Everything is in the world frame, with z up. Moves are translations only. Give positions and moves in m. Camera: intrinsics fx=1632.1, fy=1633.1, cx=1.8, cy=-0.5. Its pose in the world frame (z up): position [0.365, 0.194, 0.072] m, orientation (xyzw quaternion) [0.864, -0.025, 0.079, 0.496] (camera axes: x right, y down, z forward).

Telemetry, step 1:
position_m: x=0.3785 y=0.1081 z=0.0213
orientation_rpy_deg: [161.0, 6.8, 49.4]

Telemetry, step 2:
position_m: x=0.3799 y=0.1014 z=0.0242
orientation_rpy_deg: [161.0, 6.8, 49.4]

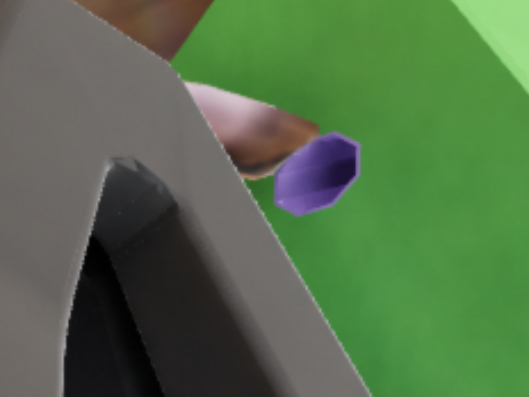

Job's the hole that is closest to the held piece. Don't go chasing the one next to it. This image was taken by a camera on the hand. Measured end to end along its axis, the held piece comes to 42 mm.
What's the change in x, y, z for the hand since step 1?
x=0.0014 y=-0.0067 z=0.0029

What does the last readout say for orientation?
[161.0, 6.8, 49.4]

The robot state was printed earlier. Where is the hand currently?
x=0.3799 y=0.1014 z=0.0242
